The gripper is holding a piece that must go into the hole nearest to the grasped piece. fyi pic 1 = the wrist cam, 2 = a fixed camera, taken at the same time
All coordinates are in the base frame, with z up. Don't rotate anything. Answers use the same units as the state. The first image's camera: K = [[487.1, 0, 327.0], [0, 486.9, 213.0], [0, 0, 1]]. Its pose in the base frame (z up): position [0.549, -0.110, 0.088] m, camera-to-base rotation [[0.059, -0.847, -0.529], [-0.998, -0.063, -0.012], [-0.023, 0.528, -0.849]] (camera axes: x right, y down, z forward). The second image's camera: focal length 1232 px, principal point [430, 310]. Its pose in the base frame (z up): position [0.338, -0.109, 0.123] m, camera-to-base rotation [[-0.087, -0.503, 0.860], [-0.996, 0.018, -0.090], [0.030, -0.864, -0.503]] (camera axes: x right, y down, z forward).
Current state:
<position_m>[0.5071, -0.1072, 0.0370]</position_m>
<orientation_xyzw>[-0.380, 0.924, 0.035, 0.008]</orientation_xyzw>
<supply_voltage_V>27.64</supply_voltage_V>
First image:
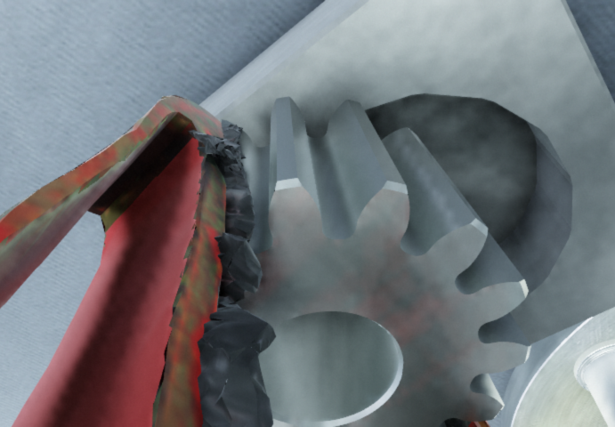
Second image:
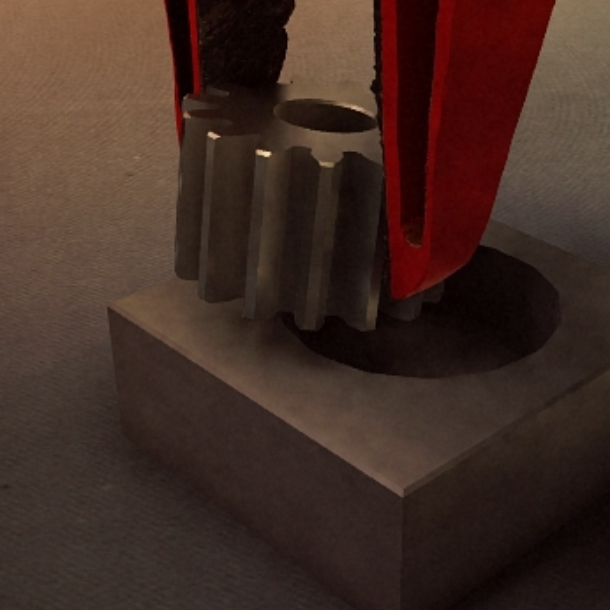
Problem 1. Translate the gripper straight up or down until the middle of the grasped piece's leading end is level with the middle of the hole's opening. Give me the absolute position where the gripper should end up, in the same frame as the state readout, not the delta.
[0.5071, -0.1072, 0.0323]
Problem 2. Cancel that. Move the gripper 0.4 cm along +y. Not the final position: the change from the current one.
[0.0000, 0.0040, 0.0000]
